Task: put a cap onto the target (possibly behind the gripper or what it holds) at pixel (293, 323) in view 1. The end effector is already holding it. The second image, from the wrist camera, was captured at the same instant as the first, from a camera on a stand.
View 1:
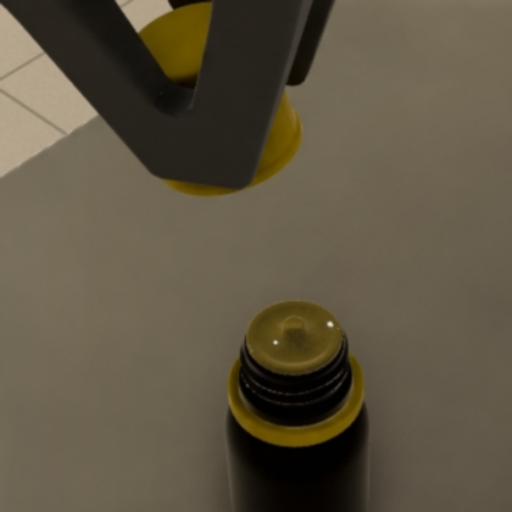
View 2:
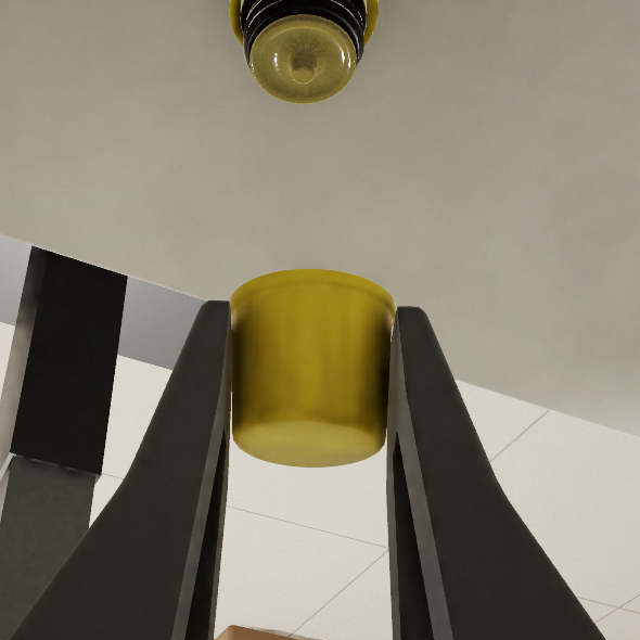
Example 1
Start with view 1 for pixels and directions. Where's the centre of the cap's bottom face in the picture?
(229, 147)
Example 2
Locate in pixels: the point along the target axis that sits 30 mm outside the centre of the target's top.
(288, 187)
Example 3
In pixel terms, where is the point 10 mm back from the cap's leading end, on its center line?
(209, 91)
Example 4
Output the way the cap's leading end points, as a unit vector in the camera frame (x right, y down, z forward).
[0.18, 0.70, 0.69]
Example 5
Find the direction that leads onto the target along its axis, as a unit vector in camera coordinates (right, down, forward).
[-0.06, 0.65, 0.75]
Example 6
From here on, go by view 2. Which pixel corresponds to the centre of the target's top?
(302, 75)
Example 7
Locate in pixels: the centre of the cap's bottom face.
(312, 307)
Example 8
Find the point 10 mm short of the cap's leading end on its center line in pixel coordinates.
(310, 378)
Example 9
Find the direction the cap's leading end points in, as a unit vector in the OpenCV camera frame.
[0.04, -0.91, 0.41]
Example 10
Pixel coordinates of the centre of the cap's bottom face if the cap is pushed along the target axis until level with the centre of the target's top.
(312, 119)
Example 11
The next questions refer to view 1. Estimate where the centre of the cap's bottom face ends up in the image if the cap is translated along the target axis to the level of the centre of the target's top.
(242, 319)
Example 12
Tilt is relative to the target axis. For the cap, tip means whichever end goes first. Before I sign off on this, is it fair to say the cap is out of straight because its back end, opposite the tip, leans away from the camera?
Yes
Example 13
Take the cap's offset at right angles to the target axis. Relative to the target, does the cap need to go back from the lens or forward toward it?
Forward toward the lens, 1.4 mm.
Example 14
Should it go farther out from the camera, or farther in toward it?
Farther in toward the camera, 1.4 mm.
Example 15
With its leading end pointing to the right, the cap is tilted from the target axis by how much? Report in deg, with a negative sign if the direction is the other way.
13
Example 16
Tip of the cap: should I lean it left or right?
Left.
